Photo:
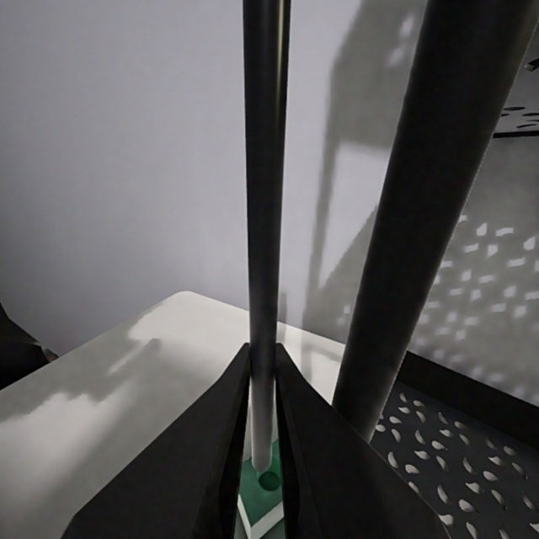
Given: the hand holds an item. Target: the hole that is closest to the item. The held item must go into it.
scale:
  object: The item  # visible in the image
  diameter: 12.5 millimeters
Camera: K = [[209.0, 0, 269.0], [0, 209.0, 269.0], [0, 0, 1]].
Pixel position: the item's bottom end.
[261, 460]
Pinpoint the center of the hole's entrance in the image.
[270, 473]
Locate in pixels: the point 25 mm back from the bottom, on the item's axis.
[262, 437]
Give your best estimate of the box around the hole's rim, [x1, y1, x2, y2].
[256, 456, 283, 491]
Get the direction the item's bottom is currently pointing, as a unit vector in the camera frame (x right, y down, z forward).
[-0.02, 0.92, 0.39]
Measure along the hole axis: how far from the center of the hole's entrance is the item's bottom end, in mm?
19.9 mm
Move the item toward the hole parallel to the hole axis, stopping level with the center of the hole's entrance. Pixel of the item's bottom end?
[261, 476]
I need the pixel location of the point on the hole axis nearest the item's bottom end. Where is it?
[271, 457]
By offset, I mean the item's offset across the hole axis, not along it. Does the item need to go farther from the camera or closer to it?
Farther from the camera, by 1.9 mm.
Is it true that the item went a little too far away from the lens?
No
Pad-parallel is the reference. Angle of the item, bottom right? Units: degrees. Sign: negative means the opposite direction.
0
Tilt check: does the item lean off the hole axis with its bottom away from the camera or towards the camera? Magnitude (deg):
1° towards
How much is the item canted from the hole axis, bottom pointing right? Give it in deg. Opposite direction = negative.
1
